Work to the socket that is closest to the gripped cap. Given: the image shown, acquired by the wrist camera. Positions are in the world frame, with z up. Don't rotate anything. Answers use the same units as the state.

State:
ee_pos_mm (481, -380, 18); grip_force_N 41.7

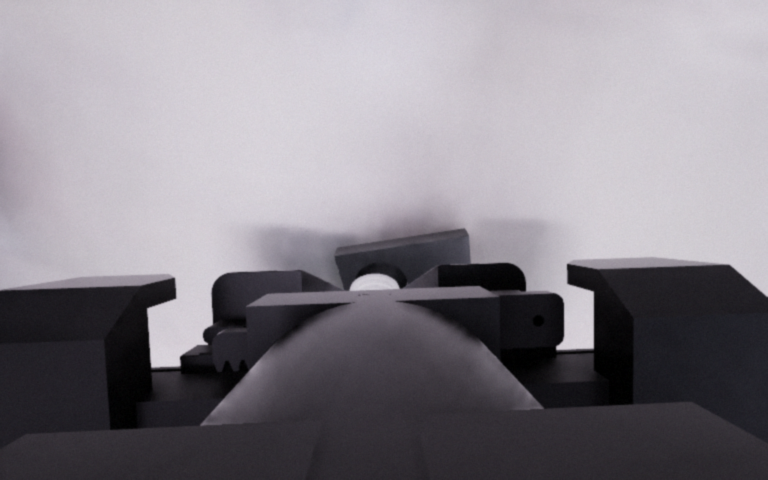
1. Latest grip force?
41.7 N

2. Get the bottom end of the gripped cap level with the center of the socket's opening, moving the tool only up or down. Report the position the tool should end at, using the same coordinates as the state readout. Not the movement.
(481, -380, 13)

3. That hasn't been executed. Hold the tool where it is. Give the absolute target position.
(481, -380, 18)
